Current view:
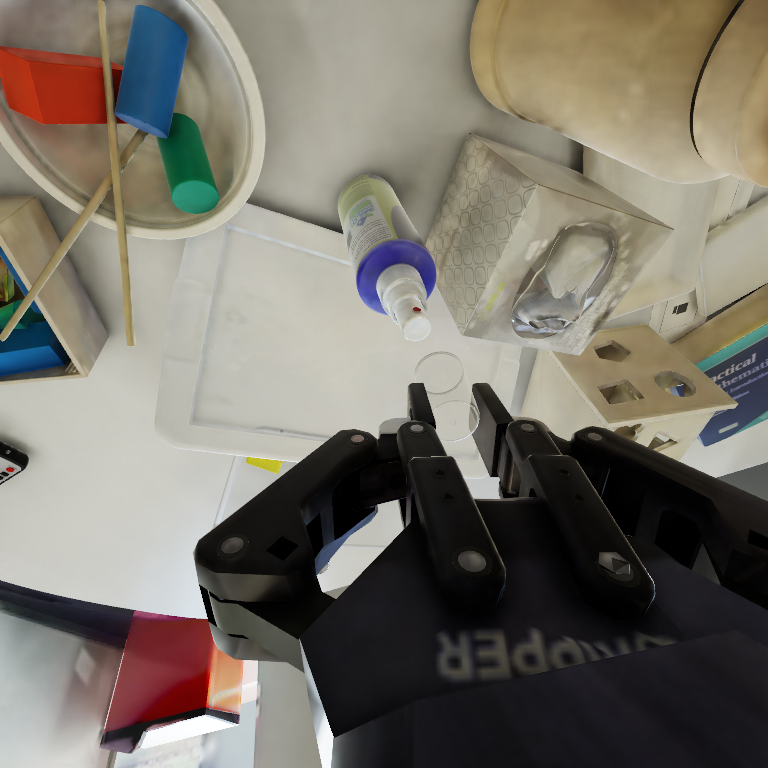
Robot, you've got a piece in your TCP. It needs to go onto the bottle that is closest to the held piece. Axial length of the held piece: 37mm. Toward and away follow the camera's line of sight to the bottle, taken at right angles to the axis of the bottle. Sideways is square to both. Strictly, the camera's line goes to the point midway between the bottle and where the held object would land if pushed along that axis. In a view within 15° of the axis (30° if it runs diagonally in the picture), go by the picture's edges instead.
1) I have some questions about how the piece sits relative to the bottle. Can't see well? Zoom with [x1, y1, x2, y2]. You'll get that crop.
[340, 290, 540, 490]
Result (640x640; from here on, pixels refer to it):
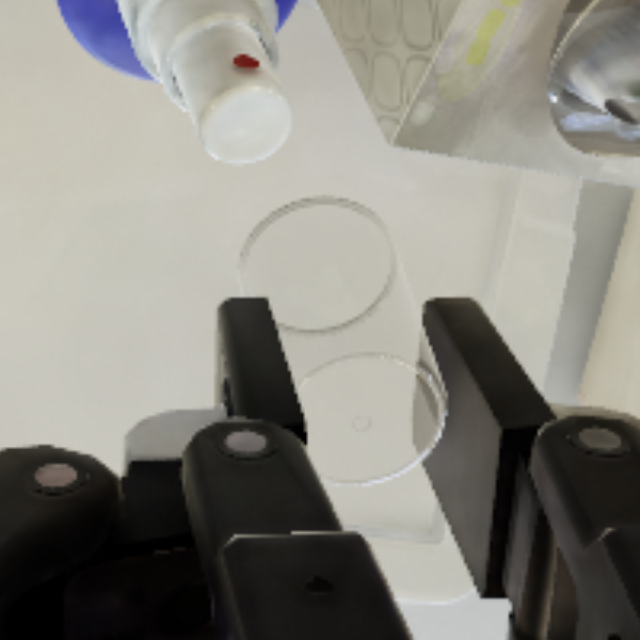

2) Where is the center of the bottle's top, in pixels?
(247, 127)

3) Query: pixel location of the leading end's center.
(317, 267)

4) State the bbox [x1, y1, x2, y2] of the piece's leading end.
[238, 196, 397, 334]

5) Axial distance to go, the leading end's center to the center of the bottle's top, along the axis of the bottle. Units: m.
0.037 m

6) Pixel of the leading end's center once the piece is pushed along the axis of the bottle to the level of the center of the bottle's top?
(256, 121)

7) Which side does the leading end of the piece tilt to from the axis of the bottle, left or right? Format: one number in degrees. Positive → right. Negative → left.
4

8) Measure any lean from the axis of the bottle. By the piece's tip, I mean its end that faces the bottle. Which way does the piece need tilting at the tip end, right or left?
Left

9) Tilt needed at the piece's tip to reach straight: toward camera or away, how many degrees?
Toward, 13°

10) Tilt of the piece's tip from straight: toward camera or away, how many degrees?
Away, 13°

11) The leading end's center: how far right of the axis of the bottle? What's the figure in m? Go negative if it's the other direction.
0.002

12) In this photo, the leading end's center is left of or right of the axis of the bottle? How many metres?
right, 0.002 m

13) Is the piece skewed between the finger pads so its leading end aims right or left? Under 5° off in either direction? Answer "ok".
ok
